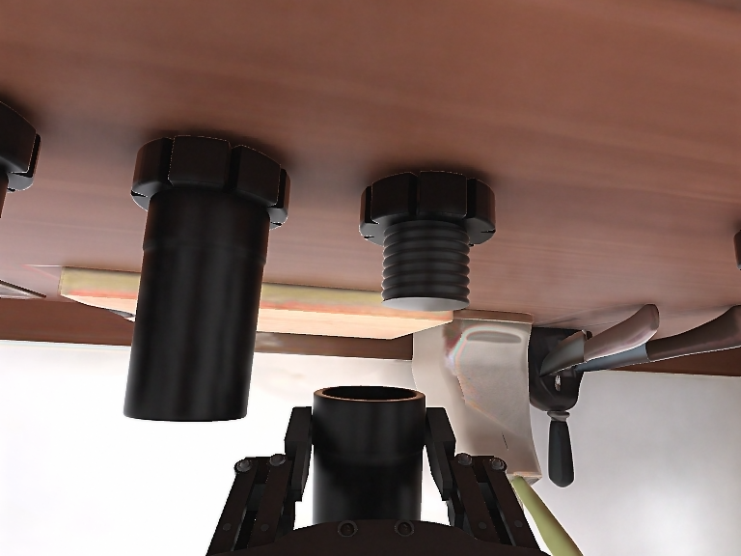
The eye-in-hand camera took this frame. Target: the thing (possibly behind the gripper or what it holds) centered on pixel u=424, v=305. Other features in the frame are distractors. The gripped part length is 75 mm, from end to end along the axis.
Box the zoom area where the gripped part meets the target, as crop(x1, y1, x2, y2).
crop(250, 226, 580, 556)
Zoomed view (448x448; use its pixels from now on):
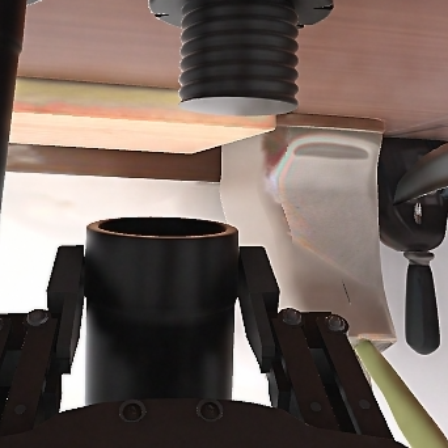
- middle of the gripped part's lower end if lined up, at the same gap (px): (235, 229)
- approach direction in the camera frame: [0.04, -0.98, 0.21]
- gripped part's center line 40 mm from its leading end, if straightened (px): (155, 377)
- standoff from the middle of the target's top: 35 mm

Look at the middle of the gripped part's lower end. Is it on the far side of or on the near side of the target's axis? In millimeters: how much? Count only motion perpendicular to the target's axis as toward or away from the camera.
Unclear from this view: somewhere between 4 mm to the near side and 6 mm to the far side. A closer look or another angle would help.

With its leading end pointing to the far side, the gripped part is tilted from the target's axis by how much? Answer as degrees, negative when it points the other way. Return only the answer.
-6.3
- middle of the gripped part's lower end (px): (162, 226)
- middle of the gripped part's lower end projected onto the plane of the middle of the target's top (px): (167, 104)

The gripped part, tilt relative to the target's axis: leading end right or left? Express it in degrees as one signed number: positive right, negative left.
-0.7
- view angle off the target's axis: 80.9 deg
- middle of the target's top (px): (237, 107)
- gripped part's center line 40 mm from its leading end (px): (158, 372)
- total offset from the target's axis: 21 mm
